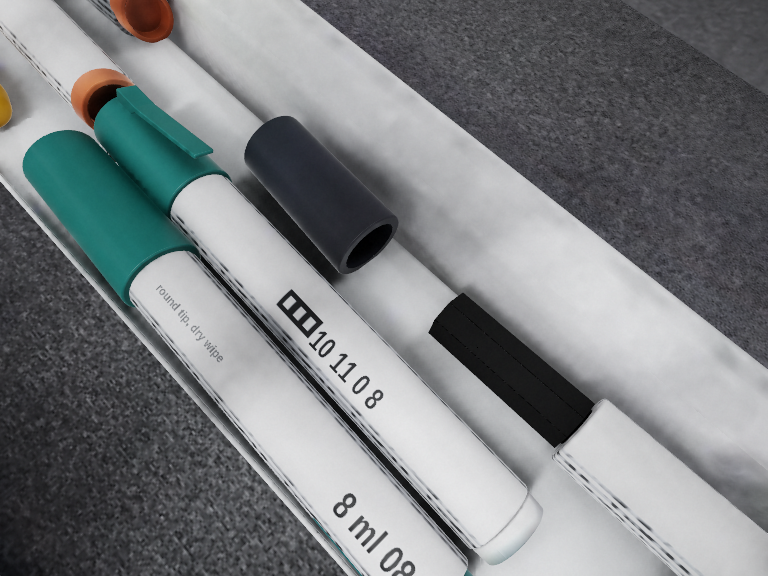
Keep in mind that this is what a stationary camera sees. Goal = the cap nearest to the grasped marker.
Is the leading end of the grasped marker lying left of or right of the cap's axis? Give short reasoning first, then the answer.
Leading end at (447, 313), cap at (368, 245)
Gap along the axis ≈ 25.5 mm
Pushed straight in, it lands at (379, 242)
Its miss has a component of 10.0 px right
Scale that way ≈ 3.93 px/mm
Offset = 10.0 / 3.93 = 2.5 mm
Final answer: Right
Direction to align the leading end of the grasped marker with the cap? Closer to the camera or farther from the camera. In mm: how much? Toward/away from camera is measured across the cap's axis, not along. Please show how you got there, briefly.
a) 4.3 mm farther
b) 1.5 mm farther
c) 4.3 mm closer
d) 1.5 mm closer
Leading end at (447, 313), cap at (368, 245)
Gap along the axis ≈ 25.5 mm
Pushed straight in, it lands at (379, 242)
Its miss has a component of 5.5 px farther from the camera
Scale that way ≈ 1.28 px/mm
Offset = 5.5 / 1.28 = 4.3 mm
Final answer: c
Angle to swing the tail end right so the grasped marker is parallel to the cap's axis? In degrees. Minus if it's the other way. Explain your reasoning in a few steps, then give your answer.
Leading end at (447, 313)
50 mm back along its center line: (622, 467)
If it were straight, that would be at (603, 477)
The difference has a component of 19.8 px right
At about 4.65 px/mm, that's 19.8 / 4.65 = 4.3 mm
Its tail end leans asin(4.3 / 50) = 5° that way, so its leading end points left
Final answer: -5
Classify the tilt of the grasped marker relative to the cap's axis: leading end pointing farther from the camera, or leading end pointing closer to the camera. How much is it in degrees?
Farther, 6°
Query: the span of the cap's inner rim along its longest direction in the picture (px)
61 px
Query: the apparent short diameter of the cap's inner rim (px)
20 px
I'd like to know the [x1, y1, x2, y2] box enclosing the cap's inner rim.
[345, 222, 391, 267]
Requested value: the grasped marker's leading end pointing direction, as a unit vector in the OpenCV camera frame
[-0.69, -0.63, 0.35]
